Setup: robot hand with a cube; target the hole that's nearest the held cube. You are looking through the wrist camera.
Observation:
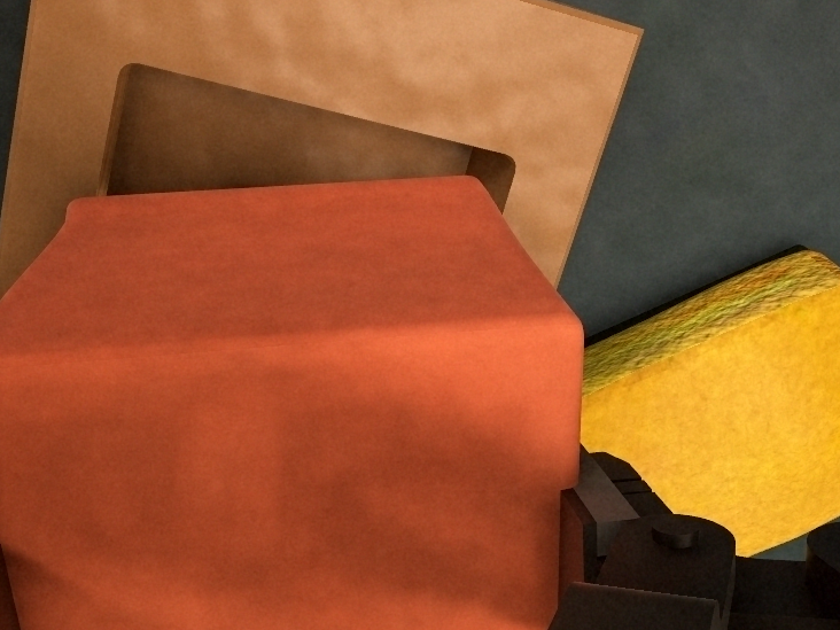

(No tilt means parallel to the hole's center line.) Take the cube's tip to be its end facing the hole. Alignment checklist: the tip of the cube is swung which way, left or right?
right

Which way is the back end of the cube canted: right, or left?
It's canted left.

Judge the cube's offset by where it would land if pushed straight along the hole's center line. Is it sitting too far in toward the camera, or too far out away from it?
Too far out away from it

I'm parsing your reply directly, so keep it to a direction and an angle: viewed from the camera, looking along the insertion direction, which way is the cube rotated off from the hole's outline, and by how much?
counterclockwise 17°
